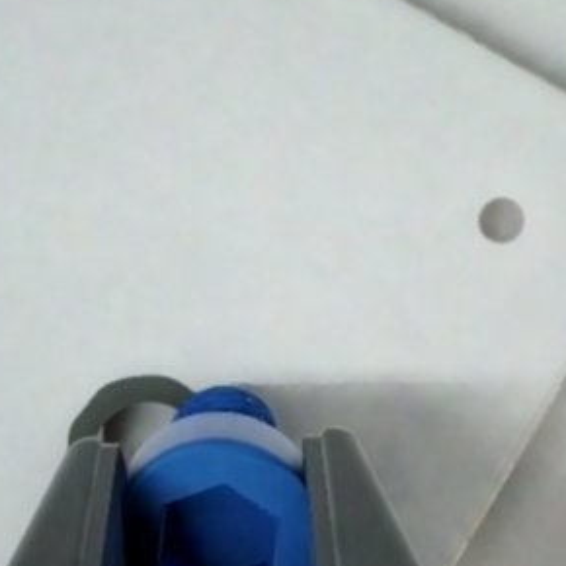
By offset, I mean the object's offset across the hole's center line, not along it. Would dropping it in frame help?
Yes
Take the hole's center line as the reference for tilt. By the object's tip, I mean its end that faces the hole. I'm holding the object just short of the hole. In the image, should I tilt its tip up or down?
Down
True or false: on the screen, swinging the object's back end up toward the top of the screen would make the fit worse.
False
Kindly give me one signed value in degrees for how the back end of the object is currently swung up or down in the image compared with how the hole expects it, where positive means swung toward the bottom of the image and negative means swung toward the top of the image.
+2.1°
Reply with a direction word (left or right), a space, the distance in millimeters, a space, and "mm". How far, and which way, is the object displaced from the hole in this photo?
right 5.6 mm
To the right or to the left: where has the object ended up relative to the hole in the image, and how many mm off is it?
To the right, 5.6 mm
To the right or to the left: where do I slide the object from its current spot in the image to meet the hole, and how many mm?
To the left, 5.6 mm
